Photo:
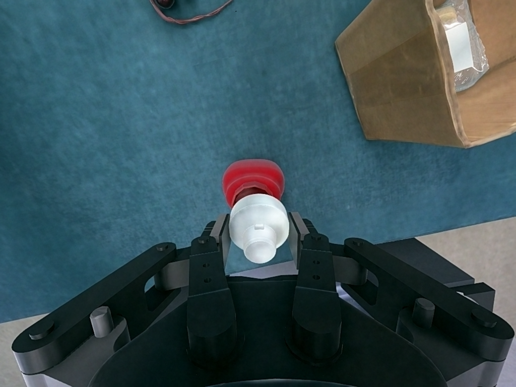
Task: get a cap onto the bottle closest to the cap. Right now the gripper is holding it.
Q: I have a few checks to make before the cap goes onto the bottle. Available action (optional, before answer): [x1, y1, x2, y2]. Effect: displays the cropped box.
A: [210, 160, 310, 260]
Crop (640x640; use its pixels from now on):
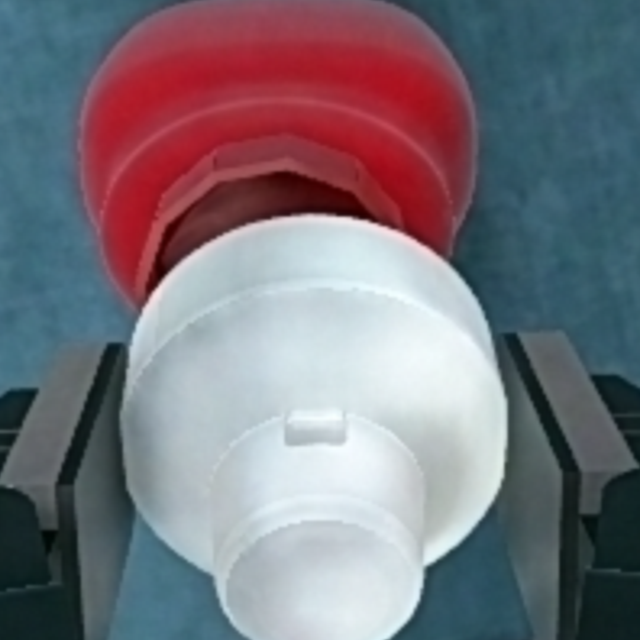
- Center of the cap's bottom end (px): (311, 371)
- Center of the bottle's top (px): (277, 297)
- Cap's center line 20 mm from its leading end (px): (316, 484)
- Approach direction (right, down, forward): [-0.02, -0.28, 0.96]
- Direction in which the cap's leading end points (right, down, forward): [-0.02, -0.48, 0.88]
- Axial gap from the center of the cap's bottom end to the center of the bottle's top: 17.3 mm
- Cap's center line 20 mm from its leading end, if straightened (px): (315, 448)
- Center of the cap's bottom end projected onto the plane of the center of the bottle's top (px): (309, 318)
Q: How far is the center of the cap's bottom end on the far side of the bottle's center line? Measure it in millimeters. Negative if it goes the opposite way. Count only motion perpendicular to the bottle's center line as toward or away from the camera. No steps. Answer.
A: 2.9
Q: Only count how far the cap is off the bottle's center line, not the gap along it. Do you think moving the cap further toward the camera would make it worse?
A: No
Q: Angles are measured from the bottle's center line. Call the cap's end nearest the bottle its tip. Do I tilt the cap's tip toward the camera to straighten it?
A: No.
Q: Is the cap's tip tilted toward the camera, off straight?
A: Yes.
